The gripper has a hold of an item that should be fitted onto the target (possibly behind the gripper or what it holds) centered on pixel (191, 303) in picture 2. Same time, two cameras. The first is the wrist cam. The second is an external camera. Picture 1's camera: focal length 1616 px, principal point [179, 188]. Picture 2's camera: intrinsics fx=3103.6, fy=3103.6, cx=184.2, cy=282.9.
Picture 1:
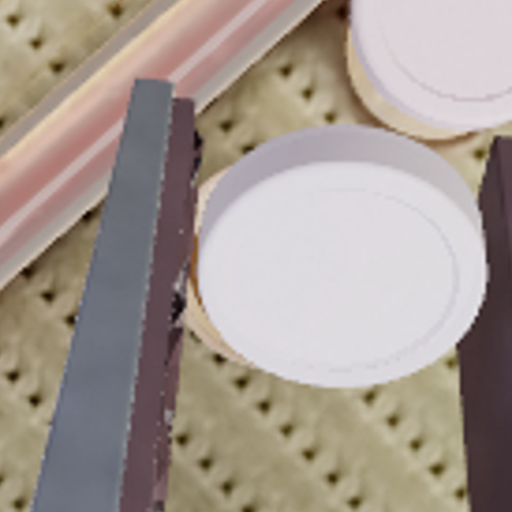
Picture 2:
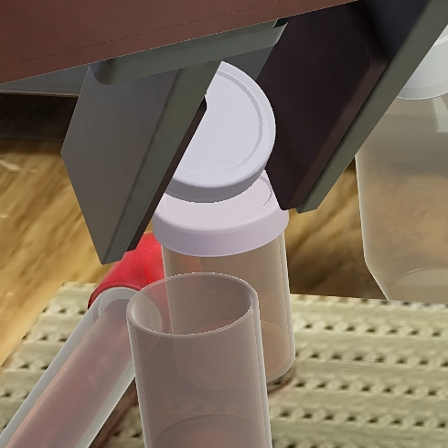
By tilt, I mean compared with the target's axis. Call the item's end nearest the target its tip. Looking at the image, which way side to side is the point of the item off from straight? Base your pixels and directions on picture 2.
Left
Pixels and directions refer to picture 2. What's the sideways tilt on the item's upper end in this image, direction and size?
Right, 15°
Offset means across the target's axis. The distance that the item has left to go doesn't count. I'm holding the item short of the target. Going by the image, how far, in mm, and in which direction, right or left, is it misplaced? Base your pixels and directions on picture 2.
3.8 mm, right
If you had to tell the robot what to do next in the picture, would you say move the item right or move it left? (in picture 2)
I'd say move it left.
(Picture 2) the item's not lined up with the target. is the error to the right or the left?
to the right
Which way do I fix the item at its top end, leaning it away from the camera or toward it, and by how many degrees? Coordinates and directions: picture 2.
Away from the camera, 37°
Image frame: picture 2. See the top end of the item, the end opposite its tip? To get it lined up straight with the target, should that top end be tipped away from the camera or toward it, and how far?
Away from the camera, 37 degrees.
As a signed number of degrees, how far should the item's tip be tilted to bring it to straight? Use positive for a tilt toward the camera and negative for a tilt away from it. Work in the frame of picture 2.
+37°
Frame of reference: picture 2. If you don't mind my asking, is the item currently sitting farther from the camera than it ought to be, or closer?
farther
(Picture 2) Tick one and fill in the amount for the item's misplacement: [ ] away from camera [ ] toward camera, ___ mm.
Away from camera, 3.5 mm
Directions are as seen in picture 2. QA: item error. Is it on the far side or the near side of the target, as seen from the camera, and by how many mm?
Far side, 3.5 mm
